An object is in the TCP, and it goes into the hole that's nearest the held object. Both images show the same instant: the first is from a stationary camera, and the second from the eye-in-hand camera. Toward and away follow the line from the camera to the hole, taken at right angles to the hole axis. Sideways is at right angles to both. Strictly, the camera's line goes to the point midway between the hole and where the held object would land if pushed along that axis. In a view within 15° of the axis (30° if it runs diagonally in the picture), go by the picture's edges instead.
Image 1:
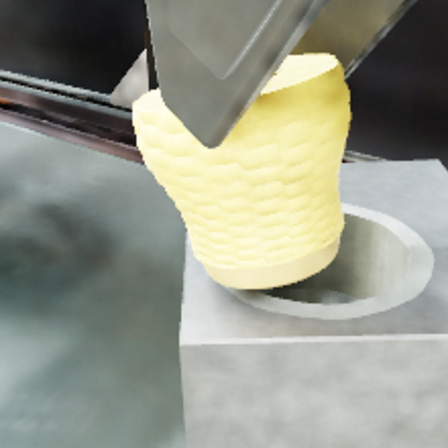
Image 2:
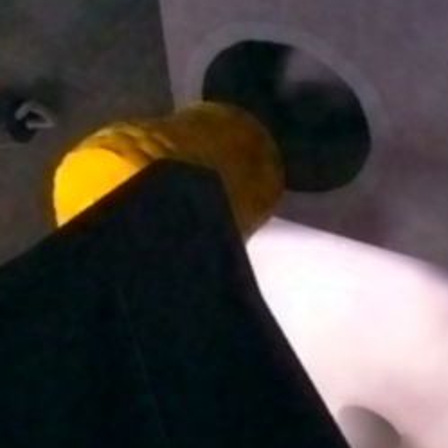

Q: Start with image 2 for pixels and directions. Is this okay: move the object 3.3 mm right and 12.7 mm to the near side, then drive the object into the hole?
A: No. Tilt the object's rear end 13° right, pivoting on its leading end. Then make that move, and push it straight in.
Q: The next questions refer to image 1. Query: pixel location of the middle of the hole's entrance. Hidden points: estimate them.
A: [314, 250]
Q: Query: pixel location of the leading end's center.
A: [272, 258]
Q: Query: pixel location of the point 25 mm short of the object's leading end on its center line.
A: [245, 134]
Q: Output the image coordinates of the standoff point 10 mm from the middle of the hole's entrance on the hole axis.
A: [315, 207]
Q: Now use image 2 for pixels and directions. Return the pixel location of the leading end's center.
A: [236, 155]
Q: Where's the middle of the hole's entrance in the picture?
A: [281, 118]
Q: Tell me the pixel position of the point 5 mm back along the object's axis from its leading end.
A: [222, 165]
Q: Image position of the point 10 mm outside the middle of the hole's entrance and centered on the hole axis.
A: [261, 147]
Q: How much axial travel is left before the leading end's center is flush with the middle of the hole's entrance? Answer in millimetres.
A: 4.0 mm
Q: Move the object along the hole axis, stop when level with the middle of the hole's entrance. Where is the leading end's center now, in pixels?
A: [244, 144]
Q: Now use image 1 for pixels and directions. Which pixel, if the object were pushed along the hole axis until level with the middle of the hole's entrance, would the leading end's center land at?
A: [272, 276]
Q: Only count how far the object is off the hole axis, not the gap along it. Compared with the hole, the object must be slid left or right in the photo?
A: Right
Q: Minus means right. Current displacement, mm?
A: 8.2 mm
